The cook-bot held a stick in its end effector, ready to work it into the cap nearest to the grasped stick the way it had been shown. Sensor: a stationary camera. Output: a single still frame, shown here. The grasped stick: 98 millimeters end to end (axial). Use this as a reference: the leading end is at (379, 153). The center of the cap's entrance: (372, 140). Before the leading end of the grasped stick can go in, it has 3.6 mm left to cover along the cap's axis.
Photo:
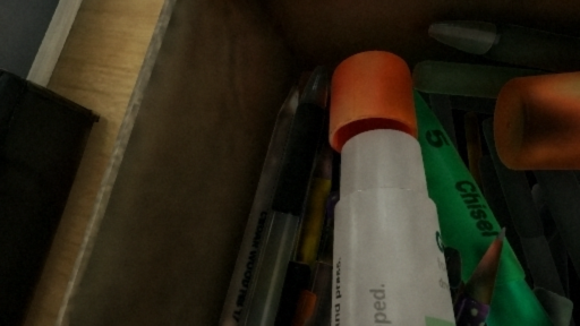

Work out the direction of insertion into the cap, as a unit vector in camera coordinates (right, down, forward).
[0.09, -0.89, 0.45]
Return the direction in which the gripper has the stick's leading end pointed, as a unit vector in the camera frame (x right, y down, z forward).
[0.10, -0.83, 0.55]
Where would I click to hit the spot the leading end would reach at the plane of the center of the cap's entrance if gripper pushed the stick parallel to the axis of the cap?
(379, 143)
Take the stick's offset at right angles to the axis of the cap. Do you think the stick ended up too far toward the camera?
No
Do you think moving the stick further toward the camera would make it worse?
No
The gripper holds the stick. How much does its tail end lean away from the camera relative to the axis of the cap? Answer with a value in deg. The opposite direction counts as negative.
-7
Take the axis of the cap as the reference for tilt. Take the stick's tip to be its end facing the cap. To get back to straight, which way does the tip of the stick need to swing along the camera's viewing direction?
Toward the camera
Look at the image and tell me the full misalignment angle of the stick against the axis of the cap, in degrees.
7
